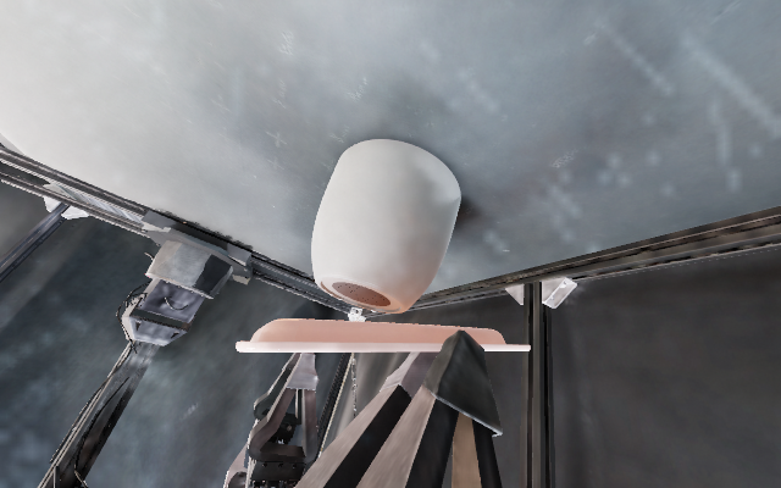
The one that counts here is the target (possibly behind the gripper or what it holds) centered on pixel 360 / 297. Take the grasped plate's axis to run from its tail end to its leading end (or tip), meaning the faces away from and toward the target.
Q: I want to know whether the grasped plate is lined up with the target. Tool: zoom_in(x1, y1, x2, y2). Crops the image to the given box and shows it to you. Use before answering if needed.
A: zoom_in(170, 60, 580, 470)
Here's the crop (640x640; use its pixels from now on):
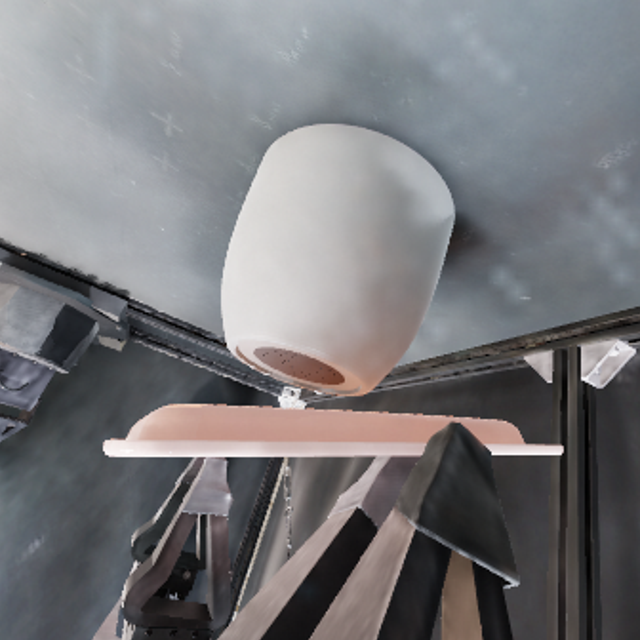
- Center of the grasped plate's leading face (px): (282, 423)
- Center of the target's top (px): (297, 370)
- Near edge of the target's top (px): (304, 349)
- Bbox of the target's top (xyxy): [226, 337, 369, 397]
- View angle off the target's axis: 76°
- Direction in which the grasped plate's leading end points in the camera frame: [0.01, -0.93, 0.37]
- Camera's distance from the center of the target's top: 20.3 cm
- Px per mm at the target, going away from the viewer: 0.5
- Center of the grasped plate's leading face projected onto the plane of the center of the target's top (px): (297, 377)

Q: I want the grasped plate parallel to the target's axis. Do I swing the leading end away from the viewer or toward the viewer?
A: Away

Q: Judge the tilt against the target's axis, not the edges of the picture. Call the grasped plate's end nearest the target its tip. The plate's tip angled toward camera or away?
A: toward

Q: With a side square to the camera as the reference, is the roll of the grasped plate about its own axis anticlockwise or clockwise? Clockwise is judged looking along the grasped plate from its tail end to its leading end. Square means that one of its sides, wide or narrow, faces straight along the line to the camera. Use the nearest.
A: Clockwise

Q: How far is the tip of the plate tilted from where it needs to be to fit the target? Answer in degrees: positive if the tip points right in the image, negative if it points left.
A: -16°

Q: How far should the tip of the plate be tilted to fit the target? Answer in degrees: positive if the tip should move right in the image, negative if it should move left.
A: +16°

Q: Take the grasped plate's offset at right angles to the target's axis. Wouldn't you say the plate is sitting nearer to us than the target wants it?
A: No

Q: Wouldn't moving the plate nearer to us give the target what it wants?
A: Yes

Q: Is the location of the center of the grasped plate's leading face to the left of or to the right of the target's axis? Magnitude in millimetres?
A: Right, 1.1 mm
